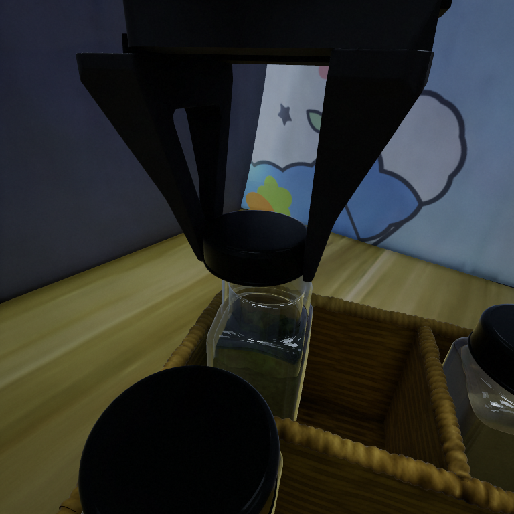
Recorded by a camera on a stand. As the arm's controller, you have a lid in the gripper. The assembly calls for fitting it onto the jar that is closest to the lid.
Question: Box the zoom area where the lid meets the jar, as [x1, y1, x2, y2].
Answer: [170, 170, 360, 360]
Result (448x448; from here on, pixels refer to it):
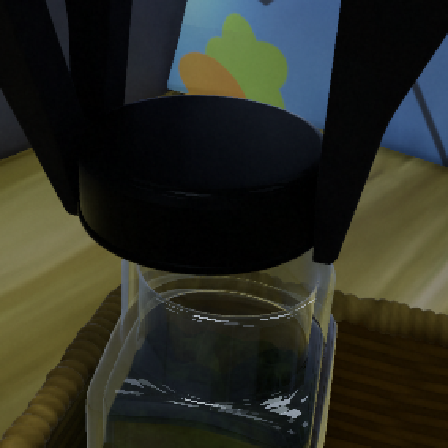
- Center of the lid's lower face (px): (203, 207)
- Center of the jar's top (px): (230, 258)
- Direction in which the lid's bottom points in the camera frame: [-0.04, 0.88, 0.48]
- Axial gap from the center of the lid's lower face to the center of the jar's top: 8 mm
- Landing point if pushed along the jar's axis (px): (200, 244)
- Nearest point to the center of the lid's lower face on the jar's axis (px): (234, 220)
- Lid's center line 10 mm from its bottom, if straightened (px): (207, 155)
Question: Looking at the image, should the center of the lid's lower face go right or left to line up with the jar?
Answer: Right
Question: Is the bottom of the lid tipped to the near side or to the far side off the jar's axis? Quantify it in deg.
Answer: 1 degree to the far side
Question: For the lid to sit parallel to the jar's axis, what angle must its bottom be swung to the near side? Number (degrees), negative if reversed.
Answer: 1
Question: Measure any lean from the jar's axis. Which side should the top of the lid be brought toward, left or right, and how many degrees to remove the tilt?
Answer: Right, 2°
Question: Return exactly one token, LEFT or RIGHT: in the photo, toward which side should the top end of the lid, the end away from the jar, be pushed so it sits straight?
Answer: RIGHT
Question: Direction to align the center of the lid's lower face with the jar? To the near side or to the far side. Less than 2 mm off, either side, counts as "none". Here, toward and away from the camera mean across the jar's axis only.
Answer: Near side
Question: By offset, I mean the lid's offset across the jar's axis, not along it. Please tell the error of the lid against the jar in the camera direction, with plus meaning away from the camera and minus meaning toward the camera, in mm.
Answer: +4 mm
